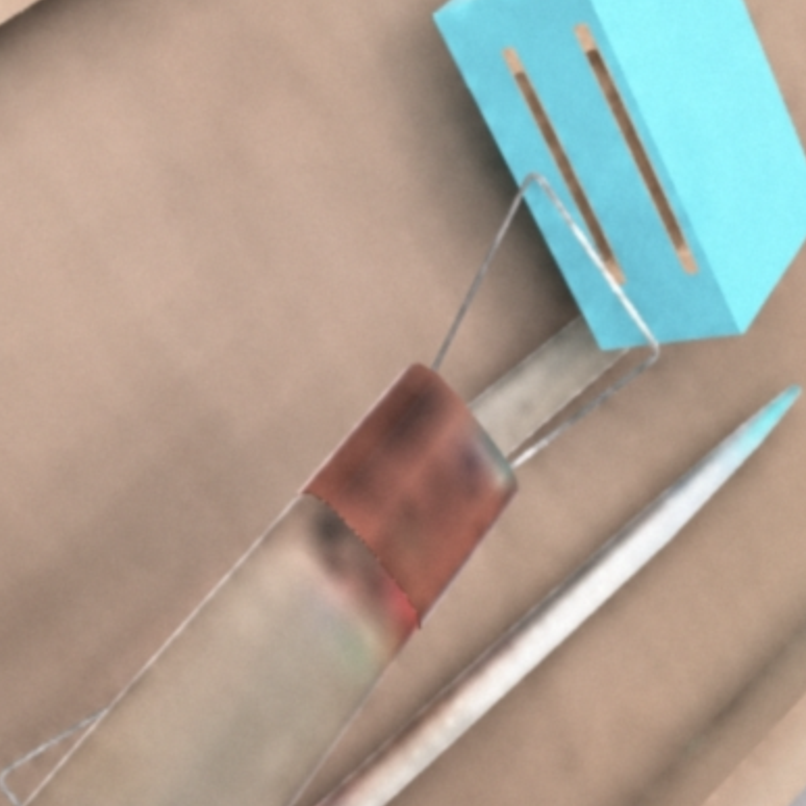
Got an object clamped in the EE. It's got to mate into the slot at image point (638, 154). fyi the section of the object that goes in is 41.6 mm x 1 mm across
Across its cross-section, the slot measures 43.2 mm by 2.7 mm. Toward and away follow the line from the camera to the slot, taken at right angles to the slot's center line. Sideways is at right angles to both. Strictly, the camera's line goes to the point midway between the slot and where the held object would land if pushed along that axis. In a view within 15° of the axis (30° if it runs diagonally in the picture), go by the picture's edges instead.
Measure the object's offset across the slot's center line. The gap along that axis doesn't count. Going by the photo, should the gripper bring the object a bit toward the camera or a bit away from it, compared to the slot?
A bit toward the camera, 4.9 mm.

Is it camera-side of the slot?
No.

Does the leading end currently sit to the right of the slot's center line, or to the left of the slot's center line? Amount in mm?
Right, 6.9 mm

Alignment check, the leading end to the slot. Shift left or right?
Left

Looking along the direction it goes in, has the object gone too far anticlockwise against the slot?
Yes

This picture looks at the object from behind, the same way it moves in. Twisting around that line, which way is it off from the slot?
Counterclockwise.
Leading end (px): [600, 261]
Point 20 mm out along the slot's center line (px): [590, 211]
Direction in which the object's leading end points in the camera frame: [0.54, -0.62, 0.57]
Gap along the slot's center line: 23.0 mm
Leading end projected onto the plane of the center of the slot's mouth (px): [654, 193]
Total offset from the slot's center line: 8.5 mm
